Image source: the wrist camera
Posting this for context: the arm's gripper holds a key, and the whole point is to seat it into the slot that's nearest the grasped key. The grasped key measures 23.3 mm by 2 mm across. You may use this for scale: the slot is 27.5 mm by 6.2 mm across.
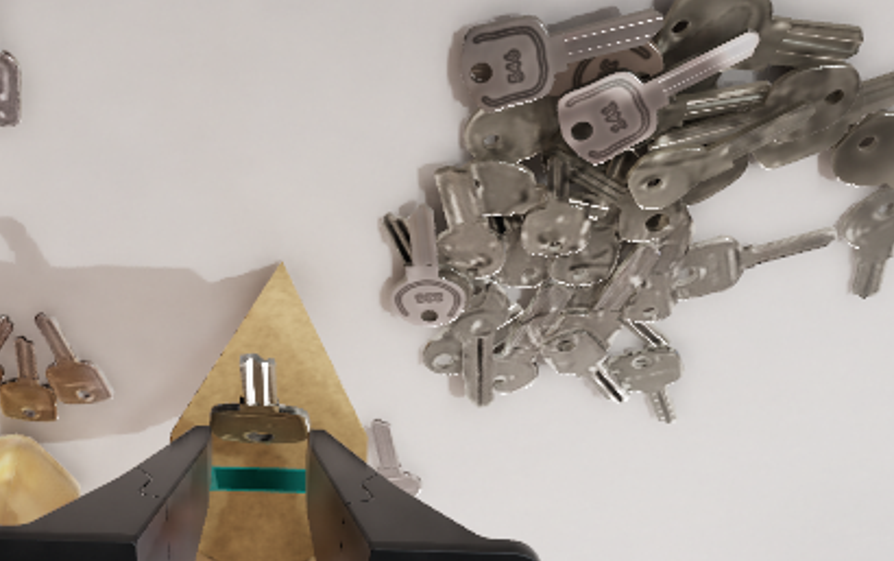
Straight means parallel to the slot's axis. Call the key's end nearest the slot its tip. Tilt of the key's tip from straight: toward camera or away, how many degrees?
Away, 16°

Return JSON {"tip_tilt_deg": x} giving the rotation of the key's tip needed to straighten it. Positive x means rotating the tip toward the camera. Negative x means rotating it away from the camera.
{"tip_tilt_deg": 16}

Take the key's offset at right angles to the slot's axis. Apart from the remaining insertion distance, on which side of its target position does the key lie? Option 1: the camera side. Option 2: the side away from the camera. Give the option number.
1

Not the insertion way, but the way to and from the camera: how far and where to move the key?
2.1 mm farther from the camera
